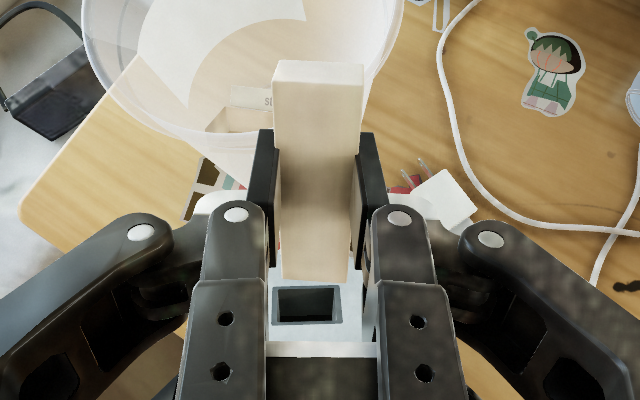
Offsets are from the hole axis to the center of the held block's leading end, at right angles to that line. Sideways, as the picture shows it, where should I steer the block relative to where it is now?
Further left

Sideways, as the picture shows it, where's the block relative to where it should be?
Too far right

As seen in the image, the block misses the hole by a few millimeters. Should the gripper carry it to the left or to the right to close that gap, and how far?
To the left, 3 mm

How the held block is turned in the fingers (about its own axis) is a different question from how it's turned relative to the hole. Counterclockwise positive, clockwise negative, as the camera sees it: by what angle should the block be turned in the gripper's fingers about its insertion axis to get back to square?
5°

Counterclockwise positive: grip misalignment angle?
-5°

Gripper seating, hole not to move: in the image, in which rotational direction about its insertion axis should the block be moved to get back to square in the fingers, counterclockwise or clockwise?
Counterclockwise

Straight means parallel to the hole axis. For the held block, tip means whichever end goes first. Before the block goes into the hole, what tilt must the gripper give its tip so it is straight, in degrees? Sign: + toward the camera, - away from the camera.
-7°

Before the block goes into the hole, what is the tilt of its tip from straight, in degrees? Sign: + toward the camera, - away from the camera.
+7°

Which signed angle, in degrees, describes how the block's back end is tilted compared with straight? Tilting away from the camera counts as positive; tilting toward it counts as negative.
+7°

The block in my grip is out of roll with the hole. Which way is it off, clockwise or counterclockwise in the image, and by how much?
Clockwise, by 7°.

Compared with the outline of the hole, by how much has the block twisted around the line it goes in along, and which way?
Clockwise, 7°.

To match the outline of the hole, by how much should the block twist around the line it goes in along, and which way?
Anticlockwise, 7°.
